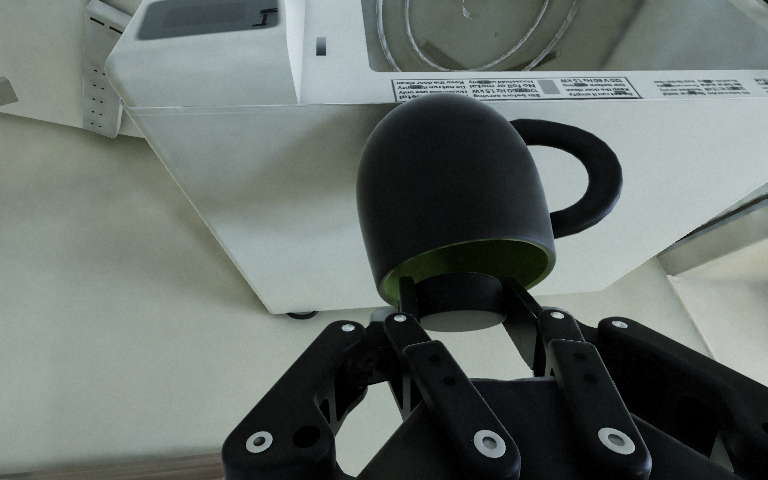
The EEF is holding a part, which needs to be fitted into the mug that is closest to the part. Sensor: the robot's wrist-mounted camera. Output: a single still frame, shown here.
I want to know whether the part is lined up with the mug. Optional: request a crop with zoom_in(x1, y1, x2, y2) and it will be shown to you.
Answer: zoom_in(270, 70, 630, 430)
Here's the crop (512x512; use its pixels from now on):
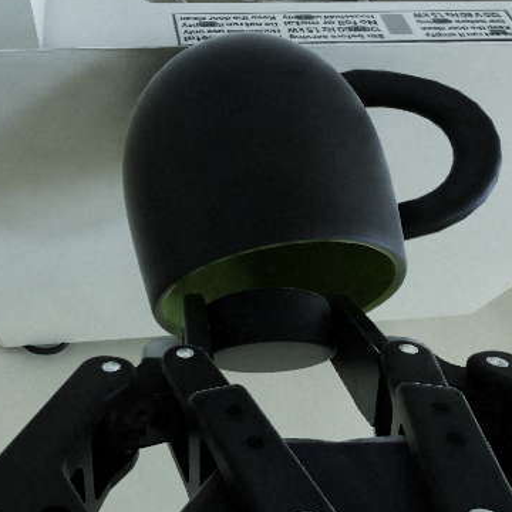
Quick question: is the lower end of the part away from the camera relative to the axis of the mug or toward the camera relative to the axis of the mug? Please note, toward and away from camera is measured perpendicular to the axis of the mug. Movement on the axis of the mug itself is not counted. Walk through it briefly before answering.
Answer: Leading end at (263, 309), mug at (275, 302)
Gap along the axis ≈ 4.9 mm
Pushed straight in, it lands at (260, 296)
Its miss has a component of 9.0 px toward the camera
Scale that way ≈ 1.09 px/mm
Offset = 9.0 / 1.09 = 8.3 mm
Answer: Toward
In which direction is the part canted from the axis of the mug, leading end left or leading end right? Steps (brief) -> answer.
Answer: Leading end at (263, 309)
10 mm back along its center line: (266, 337)
If it were straight, that would be at (269, 337)
The difference has a component of 3.1 px left
At about 3.05 px/mm, that's 3.1 / 3.05 = 1.0 mm
Its back end leans asin(1.0 / 10) = 6° that way, so its leading end points right
Answer: Right
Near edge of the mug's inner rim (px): (265, 248)
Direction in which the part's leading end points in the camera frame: [0.00, -0.88, 0.47]
